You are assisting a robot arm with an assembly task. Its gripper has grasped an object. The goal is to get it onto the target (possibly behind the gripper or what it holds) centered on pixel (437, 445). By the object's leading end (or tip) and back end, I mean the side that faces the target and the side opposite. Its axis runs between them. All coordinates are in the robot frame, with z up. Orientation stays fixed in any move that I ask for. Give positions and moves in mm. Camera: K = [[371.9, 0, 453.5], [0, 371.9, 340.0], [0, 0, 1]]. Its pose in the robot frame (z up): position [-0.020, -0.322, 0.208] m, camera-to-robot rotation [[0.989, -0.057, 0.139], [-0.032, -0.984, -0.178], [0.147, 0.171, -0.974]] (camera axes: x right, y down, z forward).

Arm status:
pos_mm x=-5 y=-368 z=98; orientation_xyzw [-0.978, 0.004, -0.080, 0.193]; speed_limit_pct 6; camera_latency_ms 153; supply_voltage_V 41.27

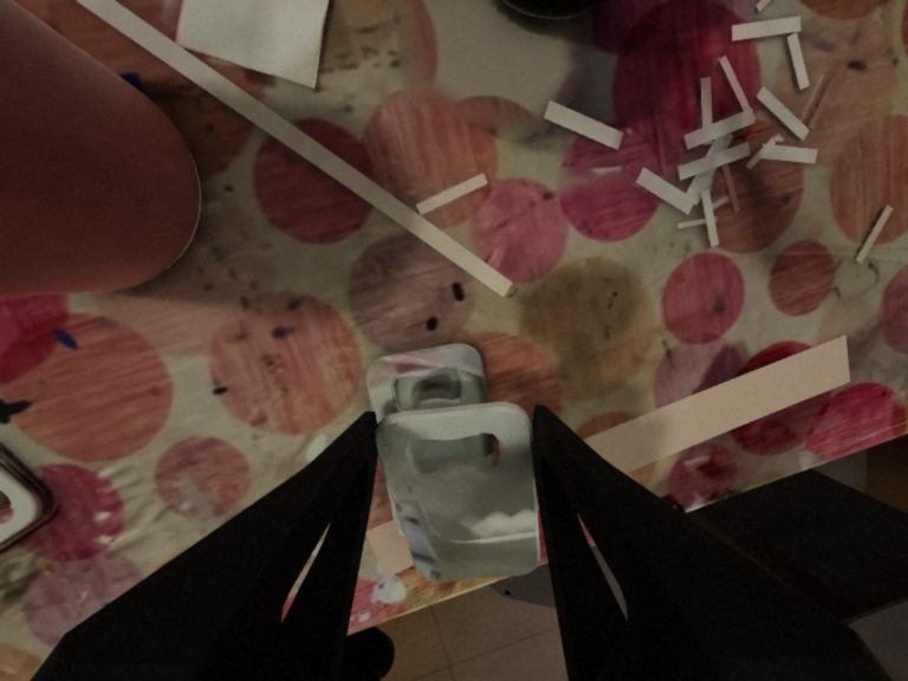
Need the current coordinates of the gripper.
x=-5 y=-368 z=98

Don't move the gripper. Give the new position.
x=-5 y=-368 z=98
